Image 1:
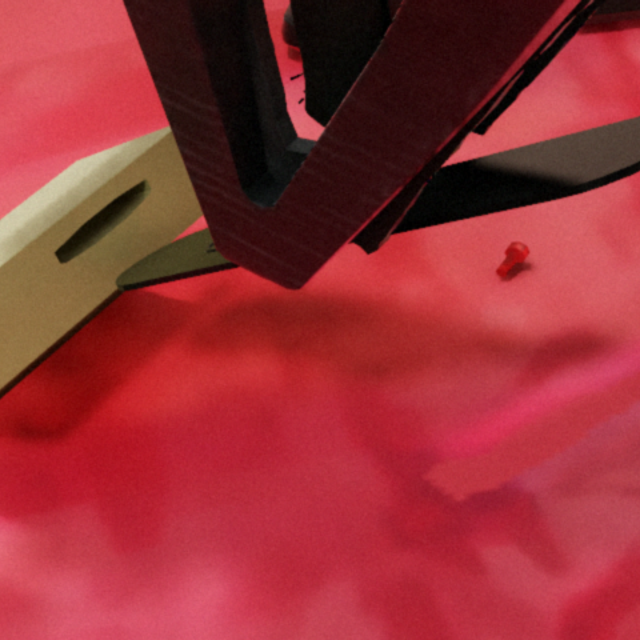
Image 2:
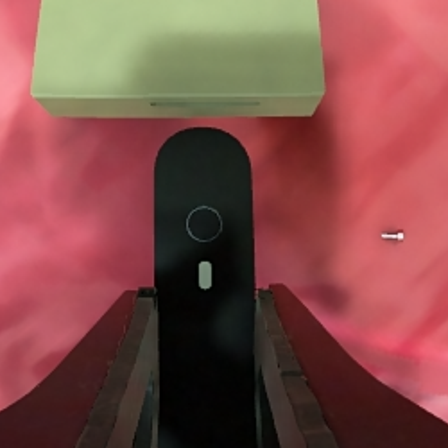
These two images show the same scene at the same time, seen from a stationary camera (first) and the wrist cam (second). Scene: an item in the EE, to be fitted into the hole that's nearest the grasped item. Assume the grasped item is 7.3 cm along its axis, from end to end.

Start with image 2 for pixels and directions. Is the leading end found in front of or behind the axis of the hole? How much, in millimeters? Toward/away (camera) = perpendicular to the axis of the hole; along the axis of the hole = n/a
7 mm behind
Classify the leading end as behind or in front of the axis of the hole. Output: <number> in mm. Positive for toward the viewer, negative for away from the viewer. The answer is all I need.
-7
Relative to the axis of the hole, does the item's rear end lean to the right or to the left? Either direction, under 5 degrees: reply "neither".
neither
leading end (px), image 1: (137, 266)
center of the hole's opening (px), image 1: (105, 221)
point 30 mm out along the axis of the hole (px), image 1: (267, 172)
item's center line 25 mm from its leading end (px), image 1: (276, 233)
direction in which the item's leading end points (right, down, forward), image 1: [-0.59, -0.01, 0.81]
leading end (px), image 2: (202, 127)
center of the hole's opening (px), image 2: (205, 104)
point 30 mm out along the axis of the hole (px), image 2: (205, 281)
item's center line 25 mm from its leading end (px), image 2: (204, 265)
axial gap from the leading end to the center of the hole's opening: 2 mm
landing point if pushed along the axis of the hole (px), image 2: (202, 115)
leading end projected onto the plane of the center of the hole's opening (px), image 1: (126, 268)
